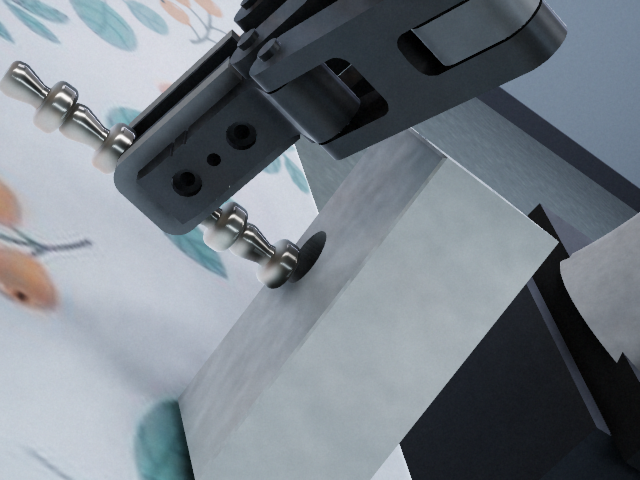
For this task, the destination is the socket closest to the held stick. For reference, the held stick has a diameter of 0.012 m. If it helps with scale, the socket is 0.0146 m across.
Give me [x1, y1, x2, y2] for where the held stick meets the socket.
[170, 160, 350, 340]
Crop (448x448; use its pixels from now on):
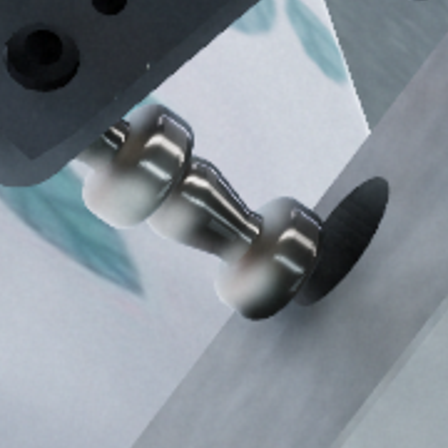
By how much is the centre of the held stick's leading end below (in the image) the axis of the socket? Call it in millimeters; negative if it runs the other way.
5.1
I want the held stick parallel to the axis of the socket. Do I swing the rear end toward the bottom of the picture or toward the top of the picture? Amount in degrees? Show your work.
Leading end at (293, 274)
20 mm back along its center line: (126, 157)
If it were straight, that would be at (125, 159)
The difference has a component of 2.4 px toward the top of the picture
At about 10.77 px/mm, that's 2.4 / 10.77 = 0.2 mm
Its rear end leans asin(0.2 / 20) = 1° that way, so its leading end points toward the bottom of the picture
Answer: 1 deg down
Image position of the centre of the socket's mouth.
(340, 241)
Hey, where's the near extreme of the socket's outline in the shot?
(362, 255)
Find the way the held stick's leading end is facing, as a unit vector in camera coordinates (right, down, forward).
[0.77, 0.55, 0.32]
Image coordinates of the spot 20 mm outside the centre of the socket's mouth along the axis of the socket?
(172, 125)
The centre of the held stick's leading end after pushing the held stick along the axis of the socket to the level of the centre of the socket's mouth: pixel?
(305, 282)
